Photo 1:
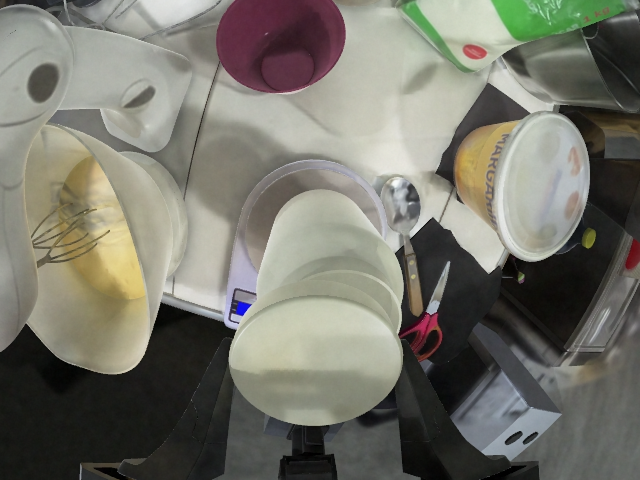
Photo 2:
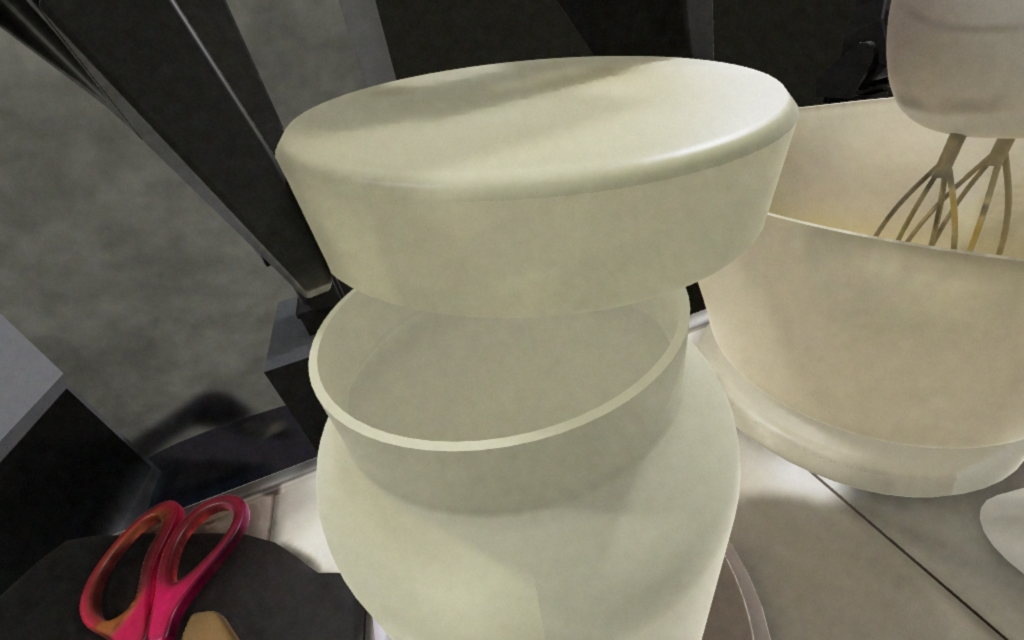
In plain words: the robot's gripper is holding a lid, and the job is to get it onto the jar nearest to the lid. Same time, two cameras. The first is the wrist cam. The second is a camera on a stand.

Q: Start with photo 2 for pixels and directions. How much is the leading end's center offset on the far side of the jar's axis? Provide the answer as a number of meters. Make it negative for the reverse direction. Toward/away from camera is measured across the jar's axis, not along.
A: 0.0071
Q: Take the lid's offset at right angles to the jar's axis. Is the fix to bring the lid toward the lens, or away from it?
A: Toward the lens, 7.1 mm.
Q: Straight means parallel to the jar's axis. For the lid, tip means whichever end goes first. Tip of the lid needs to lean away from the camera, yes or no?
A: No
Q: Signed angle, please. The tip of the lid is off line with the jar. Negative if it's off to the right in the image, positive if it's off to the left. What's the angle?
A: 4°
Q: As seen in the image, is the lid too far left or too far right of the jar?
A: Too far right
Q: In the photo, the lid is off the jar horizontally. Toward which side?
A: The right side
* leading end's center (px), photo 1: [315, 353]
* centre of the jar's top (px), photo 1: [337, 329]
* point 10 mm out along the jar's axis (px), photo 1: [339, 341]
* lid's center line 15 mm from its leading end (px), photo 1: [316, 374]
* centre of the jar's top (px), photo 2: [493, 299]
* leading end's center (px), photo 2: [529, 188]
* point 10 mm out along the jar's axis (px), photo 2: [483, 253]
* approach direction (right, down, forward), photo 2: [0.15, 0.81, 0.57]
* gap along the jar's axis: 0.0181 m
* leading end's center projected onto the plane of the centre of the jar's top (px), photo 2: [540, 272]
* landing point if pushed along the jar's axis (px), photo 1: [313, 330]
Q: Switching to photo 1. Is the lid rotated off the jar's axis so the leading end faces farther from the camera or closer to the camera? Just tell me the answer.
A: farther
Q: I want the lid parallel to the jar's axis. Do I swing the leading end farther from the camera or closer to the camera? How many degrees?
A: closer, 5 deg
